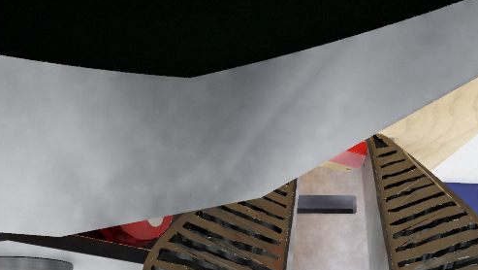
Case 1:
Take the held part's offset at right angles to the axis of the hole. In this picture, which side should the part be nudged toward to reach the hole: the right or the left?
It should be nudged toward the left.

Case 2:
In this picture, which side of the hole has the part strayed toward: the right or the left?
It has strayed toward the right.

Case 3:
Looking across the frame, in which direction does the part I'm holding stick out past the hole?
To the right.

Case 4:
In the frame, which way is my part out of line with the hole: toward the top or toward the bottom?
top

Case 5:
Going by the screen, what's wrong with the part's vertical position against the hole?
It's high

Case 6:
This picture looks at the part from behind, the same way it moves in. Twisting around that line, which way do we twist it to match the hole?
Counterclockwise.

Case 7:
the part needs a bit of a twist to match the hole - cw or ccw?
ccw

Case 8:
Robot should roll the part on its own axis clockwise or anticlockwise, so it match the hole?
anticlockwise
